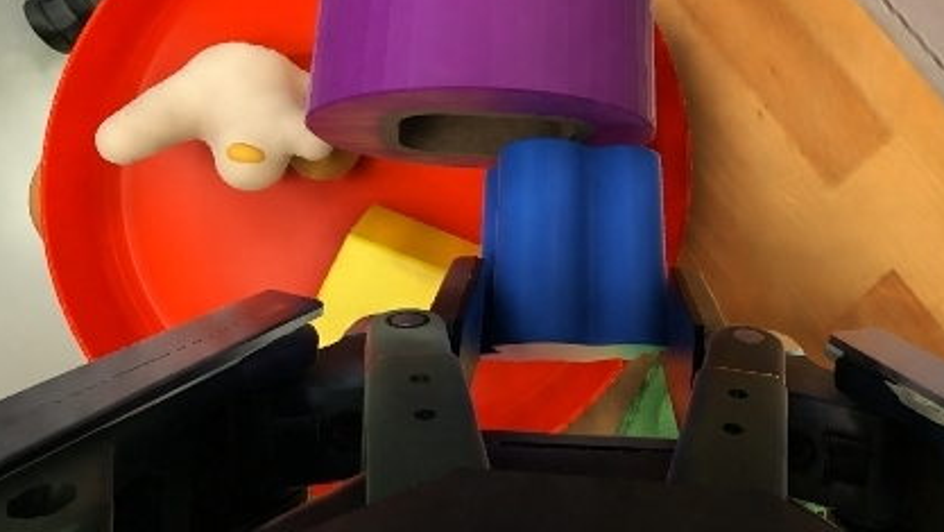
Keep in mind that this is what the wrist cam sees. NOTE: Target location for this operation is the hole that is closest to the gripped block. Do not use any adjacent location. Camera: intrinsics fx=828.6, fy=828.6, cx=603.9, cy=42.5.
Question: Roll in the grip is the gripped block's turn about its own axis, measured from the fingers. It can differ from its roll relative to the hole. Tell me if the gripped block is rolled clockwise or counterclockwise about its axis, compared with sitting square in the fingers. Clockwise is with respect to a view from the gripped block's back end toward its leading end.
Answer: clockwise

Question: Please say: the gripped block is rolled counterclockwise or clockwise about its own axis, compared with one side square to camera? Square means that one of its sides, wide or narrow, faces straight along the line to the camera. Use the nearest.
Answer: clockwise

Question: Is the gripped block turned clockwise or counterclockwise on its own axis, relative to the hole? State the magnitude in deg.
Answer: clockwise, 6°

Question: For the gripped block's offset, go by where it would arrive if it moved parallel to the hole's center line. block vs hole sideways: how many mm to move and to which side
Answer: 19.3 mm, left

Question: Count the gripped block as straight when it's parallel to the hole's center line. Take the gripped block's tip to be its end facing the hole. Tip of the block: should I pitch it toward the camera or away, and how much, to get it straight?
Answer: Toward, 7°
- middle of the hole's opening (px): (484, 137)
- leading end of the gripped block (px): (570, 166)
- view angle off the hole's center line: 77°
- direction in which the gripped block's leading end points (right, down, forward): [-0.02, -0.90, 0.44]
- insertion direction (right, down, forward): [0.00, -0.94, 0.33]
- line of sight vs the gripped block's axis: 72°
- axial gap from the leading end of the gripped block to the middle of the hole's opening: 5.1 mm
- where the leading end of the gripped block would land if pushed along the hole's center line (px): (571, 144)
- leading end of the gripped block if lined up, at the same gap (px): (483, 160)
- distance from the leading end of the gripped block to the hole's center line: 20.0 mm
